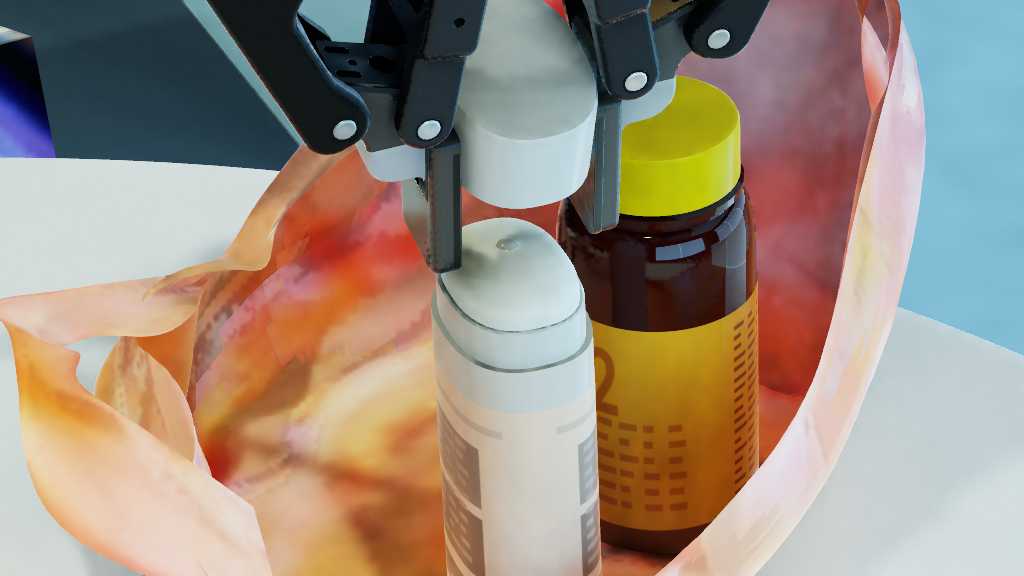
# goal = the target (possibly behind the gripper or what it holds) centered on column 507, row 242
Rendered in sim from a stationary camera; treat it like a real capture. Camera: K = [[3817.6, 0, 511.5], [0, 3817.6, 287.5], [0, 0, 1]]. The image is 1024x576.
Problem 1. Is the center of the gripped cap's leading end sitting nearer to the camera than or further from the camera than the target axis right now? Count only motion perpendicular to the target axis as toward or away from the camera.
Further

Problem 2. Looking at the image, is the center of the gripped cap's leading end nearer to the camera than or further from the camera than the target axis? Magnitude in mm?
4 mm further

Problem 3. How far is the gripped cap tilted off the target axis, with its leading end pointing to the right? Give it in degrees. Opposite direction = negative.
-5.8

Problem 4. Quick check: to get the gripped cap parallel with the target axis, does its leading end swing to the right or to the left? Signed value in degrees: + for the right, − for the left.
+5.8

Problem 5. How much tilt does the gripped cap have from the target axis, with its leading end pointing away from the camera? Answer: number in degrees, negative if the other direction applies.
+17.2
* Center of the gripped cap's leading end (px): (506, 130)
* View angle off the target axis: 58.1 degrees
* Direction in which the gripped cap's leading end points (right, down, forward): [-0.07, 0.65, 0.76]
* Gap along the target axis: 25 mm
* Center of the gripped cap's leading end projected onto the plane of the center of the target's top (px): (510, 231)
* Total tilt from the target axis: 18.2 degrees
